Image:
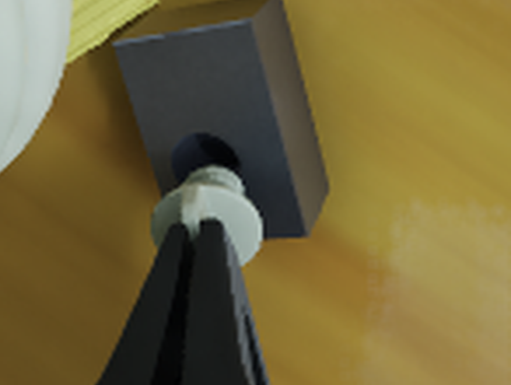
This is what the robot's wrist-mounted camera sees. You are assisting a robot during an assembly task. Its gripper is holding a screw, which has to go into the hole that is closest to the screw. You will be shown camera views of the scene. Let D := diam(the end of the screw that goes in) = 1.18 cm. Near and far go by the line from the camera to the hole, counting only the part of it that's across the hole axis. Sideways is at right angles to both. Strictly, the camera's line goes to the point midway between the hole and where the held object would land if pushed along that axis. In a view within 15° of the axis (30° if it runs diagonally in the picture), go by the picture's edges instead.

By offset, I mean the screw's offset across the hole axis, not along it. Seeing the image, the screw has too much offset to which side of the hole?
The right

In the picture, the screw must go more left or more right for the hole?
More left

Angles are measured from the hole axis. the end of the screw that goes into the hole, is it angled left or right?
left

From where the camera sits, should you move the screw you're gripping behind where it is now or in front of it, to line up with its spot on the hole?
In front

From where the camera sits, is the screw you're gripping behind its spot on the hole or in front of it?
Behind

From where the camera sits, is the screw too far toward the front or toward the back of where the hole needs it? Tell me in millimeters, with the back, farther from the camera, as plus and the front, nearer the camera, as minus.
+1.7 mm
